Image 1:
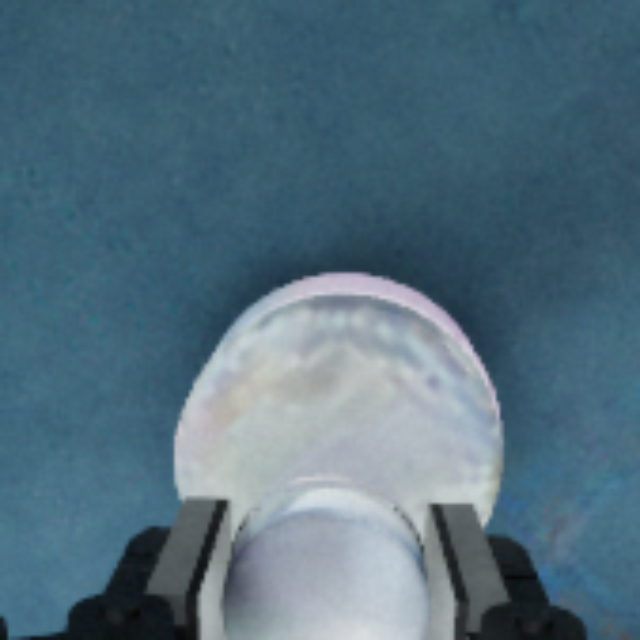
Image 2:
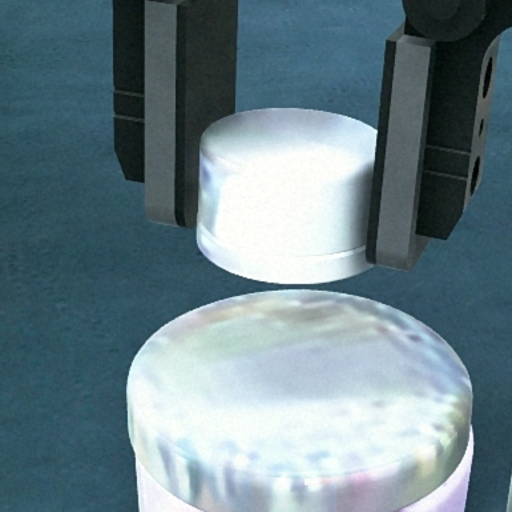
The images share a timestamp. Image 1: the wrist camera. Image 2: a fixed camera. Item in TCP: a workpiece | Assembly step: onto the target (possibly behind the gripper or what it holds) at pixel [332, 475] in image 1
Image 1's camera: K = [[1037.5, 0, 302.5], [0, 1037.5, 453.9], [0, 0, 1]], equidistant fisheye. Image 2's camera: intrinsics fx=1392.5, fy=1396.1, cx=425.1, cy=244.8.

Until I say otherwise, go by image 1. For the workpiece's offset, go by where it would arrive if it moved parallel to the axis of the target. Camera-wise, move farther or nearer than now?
Nearer

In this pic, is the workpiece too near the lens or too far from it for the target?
Too far

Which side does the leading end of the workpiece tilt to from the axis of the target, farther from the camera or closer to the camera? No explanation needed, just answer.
farther

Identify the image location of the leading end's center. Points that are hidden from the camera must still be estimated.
(327, 561)

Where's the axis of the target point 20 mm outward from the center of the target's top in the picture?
(331, 522)

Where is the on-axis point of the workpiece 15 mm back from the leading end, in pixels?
(326, 601)

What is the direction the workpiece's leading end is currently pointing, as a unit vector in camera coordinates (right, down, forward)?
[0.04, -0.28, 0.96]

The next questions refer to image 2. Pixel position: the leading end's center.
(290, 247)

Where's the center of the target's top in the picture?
(296, 365)

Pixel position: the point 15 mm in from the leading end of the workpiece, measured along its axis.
(295, 160)

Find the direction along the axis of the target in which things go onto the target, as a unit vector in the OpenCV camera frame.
[-0.07, 0.88, 0.47]

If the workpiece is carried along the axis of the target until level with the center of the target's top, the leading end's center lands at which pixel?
(286, 378)

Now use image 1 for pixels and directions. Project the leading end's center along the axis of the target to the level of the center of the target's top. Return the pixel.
(330, 496)

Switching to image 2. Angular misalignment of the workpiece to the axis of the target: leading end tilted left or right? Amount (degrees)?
left, 1 degree
